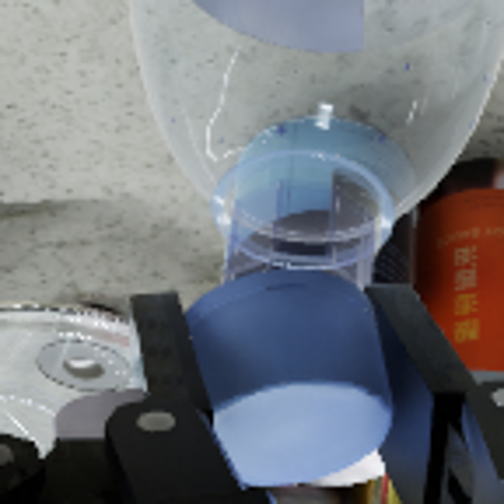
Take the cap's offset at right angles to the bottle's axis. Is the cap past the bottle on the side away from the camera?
No
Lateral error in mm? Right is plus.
-2.5 mm
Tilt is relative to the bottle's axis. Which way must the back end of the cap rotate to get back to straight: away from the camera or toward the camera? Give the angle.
Away from the camera, 3°
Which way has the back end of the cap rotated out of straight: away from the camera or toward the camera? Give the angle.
Toward the camera, 3°
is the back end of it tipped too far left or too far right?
right
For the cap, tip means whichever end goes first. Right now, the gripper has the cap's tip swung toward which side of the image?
Left
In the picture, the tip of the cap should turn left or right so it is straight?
right
